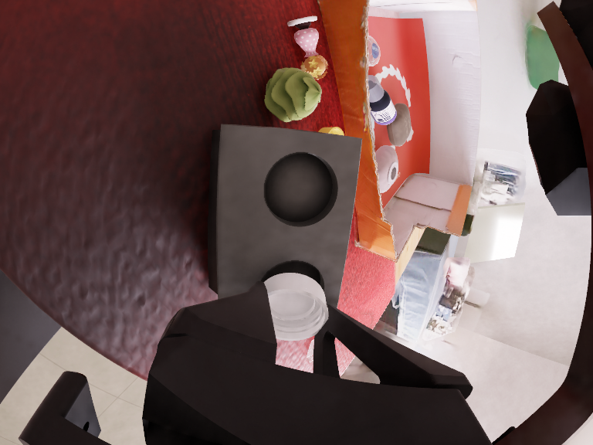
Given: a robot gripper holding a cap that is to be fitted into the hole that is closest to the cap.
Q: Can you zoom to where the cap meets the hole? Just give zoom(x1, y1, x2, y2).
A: zoom(210, 210, 360, 360)
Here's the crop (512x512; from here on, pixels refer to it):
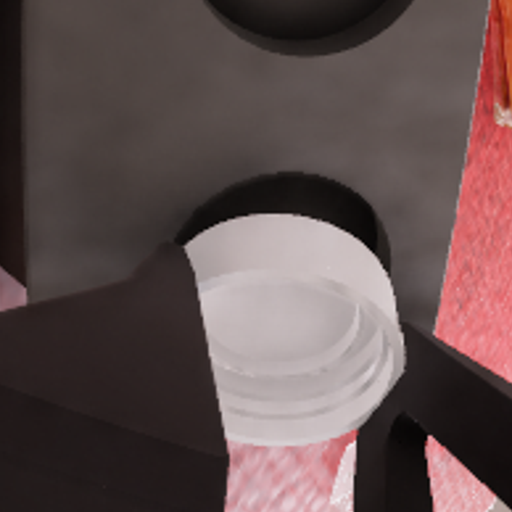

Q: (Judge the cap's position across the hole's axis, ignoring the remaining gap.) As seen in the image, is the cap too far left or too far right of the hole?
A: Too far left

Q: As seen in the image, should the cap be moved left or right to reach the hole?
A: Right

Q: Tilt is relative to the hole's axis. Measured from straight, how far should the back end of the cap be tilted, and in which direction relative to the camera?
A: 6.6°, toward the camera
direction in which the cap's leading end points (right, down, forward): [0.02, -0.43, 0.90]
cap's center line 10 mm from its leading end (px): (274, 348)

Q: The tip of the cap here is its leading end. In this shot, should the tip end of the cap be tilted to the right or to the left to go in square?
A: It should be tilted to the left.

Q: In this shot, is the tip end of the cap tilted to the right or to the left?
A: It's tilted to the right.
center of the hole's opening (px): (280, 276)
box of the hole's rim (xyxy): [165, 172, 391, 367]
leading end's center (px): (277, 299)
